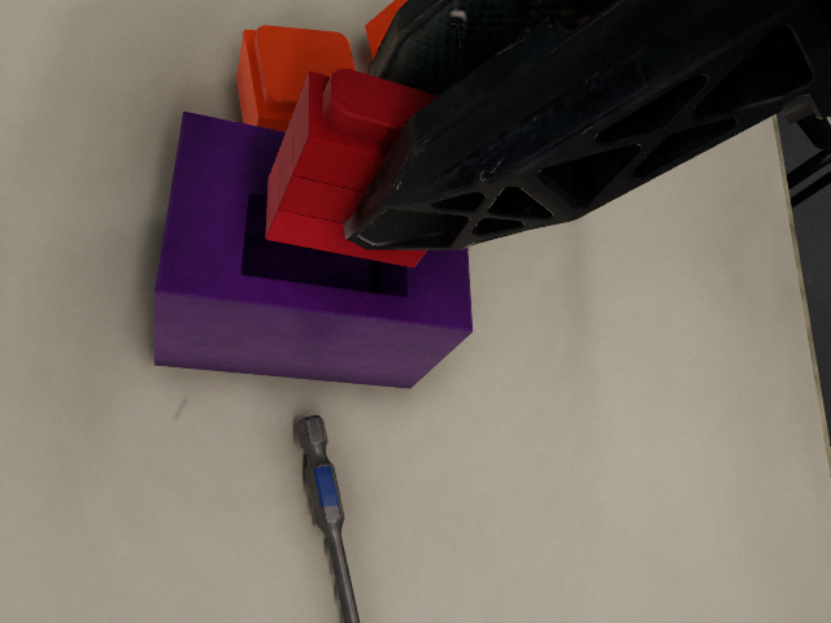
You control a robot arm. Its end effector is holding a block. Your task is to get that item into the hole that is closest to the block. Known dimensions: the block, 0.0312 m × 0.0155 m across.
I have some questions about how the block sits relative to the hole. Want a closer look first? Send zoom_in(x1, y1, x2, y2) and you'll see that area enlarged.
zoom_in(190, 30, 490, 330)
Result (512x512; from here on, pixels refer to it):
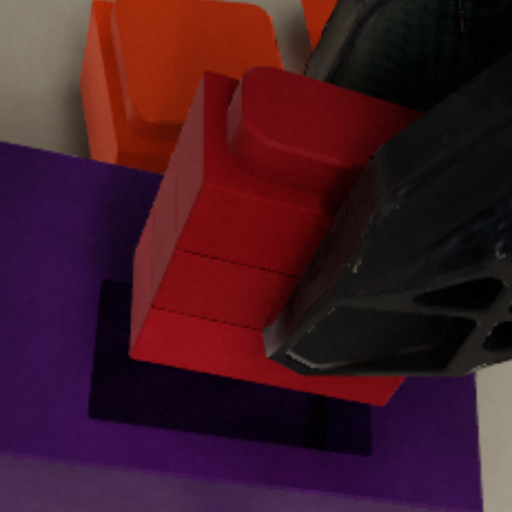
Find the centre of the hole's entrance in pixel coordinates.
(237, 368)
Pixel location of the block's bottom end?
(261, 331)
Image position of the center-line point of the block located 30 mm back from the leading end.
(360, 155)
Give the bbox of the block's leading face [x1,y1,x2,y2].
[128, 252, 384, 407]
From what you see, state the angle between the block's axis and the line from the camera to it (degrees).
42 degrees
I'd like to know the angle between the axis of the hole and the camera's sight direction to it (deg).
32 degrees
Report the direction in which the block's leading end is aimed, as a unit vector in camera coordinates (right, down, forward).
[-0.41, 0.48, 0.77]
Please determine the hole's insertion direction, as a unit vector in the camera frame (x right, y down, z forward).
[-0.33, 0.40, 0.85]
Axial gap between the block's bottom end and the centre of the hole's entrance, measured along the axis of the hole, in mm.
9.3 mm
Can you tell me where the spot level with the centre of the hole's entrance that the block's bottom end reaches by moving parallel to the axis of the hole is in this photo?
(243, 368)
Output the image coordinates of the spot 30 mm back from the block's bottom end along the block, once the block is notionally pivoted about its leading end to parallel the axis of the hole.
(335, 173)
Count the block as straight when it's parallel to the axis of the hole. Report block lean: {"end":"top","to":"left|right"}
{"end":"top","to":"right"}
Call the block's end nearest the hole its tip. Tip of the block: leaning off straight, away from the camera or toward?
Toward
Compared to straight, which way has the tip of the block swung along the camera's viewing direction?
Toward the camera
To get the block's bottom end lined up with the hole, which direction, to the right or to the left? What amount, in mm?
Left, 0.7 mm
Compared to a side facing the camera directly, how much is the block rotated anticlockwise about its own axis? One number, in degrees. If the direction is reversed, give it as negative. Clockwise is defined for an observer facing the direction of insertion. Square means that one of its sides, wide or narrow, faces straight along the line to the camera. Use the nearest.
24
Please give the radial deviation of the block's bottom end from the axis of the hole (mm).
0.7 mm
